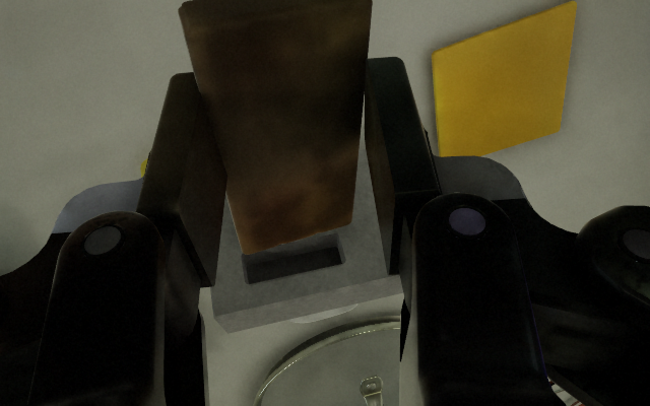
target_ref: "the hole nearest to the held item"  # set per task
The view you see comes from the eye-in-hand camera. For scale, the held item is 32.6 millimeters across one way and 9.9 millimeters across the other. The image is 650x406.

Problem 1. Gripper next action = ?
Swing the held item's back end 10° toward the camera, pivoting on its leading end. Roll it 7° clockwise, as seen from its back end. Shift the held item 1.7 mm left. Then slide it straight in.

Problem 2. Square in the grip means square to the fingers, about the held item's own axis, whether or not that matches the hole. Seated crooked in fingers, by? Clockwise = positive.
-17°

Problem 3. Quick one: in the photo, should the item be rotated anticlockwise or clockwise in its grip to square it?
It should be rotated clockwise in its grip.
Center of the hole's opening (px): (293, 258)
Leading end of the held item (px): (294, 227)
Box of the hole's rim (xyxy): [240, 232, 346, 285]
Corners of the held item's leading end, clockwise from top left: (235, 230), (340, 200), (353, 225), (243, 258)
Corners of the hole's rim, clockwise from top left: (240, 253), (338, 232), (346, 262), (245, 285)
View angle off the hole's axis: 21°
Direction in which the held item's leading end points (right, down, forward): [-0.01, 0.62, 0.79]

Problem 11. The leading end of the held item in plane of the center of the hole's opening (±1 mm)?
No
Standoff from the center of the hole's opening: 23.1 mm
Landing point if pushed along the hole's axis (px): (298, 256)
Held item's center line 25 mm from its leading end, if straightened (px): (289, 184)
